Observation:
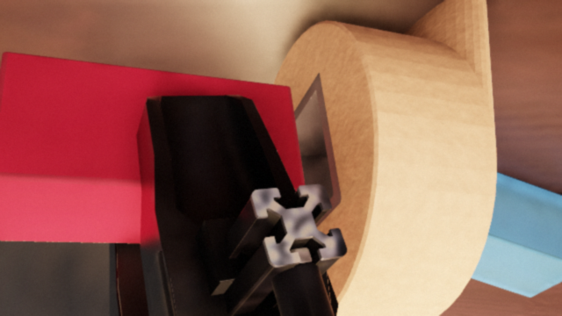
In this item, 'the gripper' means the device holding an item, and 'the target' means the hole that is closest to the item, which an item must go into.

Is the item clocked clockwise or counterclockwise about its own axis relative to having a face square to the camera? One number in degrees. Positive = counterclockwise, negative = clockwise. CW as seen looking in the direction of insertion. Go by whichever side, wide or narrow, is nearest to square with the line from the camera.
31
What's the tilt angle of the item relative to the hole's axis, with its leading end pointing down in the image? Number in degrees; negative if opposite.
-1
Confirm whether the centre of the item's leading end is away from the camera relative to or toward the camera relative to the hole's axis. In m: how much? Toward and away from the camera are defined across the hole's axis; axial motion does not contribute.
0.0073 m toward
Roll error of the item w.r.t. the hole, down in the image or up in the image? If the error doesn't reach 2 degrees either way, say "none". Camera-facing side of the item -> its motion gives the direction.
none
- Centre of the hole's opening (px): (300, 171)
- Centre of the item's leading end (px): (277, 169)
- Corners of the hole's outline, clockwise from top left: (316, 89), (333, 195), (285, 248), (274, 152)
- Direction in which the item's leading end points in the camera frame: [0.93, 0.07, 0.36]
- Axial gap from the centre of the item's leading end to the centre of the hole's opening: 0.0088 m
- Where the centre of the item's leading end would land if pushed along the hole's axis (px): (311, 172)
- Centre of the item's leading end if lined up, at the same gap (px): (267, 168)
